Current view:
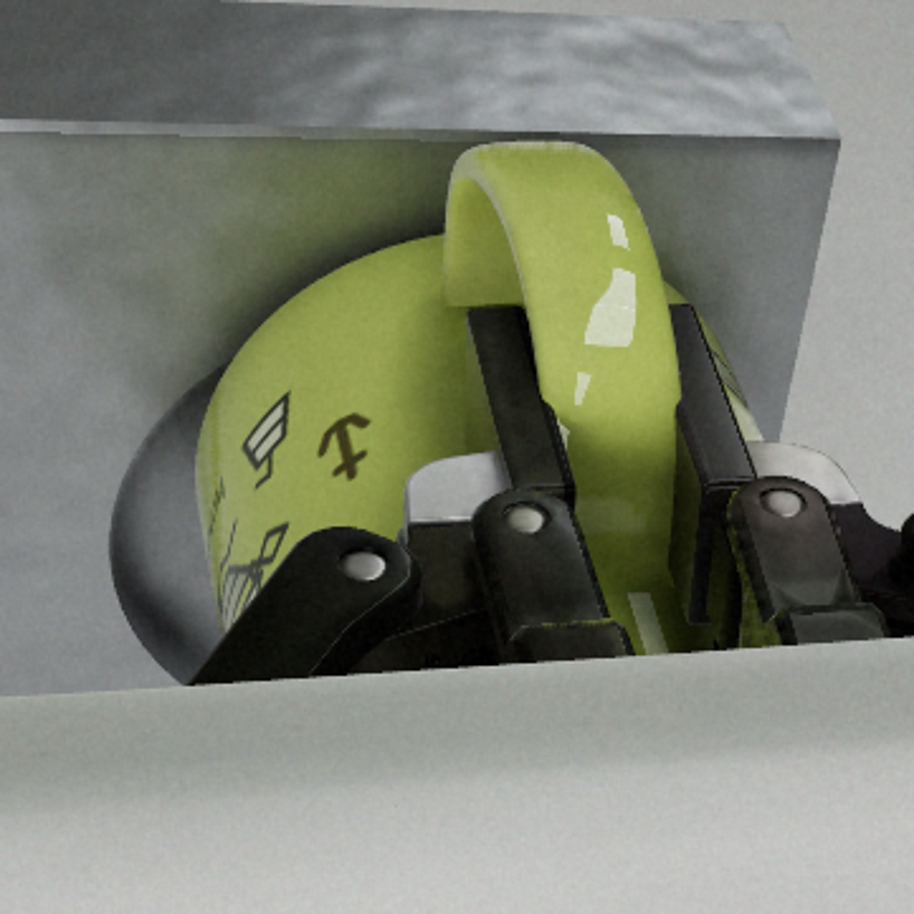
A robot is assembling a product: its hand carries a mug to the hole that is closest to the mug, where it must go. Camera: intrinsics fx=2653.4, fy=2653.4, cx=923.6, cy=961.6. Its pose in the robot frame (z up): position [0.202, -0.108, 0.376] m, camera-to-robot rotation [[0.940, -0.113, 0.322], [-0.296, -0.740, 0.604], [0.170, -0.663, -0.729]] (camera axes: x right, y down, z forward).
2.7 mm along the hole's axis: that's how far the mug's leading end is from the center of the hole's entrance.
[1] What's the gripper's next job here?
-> Move the mug 16 mm left and 13 mm farther from the camera. Then guide it straight in.

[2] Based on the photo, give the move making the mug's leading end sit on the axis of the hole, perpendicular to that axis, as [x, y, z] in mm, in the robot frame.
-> [-12.0, 0.0, -16.1]

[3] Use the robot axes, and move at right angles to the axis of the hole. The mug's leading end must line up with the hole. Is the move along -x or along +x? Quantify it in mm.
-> -x, 12 mm

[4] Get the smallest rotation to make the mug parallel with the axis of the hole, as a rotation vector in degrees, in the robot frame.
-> [0, 0, 0]

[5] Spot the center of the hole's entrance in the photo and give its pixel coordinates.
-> (390,539)

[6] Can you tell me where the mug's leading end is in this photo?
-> (475,464)

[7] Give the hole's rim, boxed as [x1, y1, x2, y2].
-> [109, 311, 653, 737]

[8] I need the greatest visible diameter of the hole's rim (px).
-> 549 px

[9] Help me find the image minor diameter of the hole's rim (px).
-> 419 px

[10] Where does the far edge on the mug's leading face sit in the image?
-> (527,658)

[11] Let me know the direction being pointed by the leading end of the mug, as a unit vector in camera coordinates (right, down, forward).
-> [-0.29, -0.74, 0.61]

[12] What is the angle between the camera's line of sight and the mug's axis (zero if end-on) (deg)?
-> 39°

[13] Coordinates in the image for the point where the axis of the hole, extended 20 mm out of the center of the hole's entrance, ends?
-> (413,625)

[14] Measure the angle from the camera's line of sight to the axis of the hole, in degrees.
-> 41°

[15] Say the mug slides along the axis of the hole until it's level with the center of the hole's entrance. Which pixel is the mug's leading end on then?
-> (472,453)
